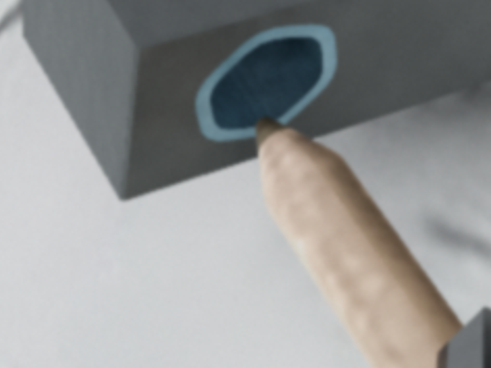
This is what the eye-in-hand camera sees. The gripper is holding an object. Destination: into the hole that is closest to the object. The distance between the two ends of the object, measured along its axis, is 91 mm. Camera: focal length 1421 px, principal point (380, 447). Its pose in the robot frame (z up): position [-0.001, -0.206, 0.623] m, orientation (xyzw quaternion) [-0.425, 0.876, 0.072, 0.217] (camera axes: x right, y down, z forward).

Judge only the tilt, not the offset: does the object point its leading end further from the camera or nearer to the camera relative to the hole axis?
Further
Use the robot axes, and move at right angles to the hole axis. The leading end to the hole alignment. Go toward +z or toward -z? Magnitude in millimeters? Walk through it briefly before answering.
Move to the right ≈ 3.3 mm, along [-0.05, -0.96, -0.28]
Move further from the camera ≈ -2.5 mm, along [0.02, 0.28, -0.96]
z: 3.3 × -0.28 + -2.5 × -0.96 = 1.5 mm
Answer: 1.5 mm +z
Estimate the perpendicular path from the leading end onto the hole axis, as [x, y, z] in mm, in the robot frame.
[-0.2, -3.9, 1.5]
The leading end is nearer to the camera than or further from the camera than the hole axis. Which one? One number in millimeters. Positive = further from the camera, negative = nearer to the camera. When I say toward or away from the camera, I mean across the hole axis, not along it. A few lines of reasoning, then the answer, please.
Leading end at (264, 124), hole at (267, 84)
Gap along the axis ≈ 3.2 mm
Pushed straight in, it lands at (252, 107)
Its miss has a component of 10.4 px further from the camera
Scale that way ≈ 4.12 px/mm
Offset = 10.4 / 4.12 = 2.5 mm
Answer: 2.5
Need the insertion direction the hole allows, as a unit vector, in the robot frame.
[1.00, -0.06, 0.00]
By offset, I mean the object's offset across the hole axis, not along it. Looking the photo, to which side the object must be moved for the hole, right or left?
Right
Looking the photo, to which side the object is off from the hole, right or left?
Left
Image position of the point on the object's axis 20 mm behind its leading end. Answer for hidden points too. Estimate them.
(331, 222)
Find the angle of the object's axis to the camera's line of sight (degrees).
46
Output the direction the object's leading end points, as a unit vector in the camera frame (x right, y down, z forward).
[-0.46, -0.73, 0.51]
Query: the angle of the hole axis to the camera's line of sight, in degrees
58
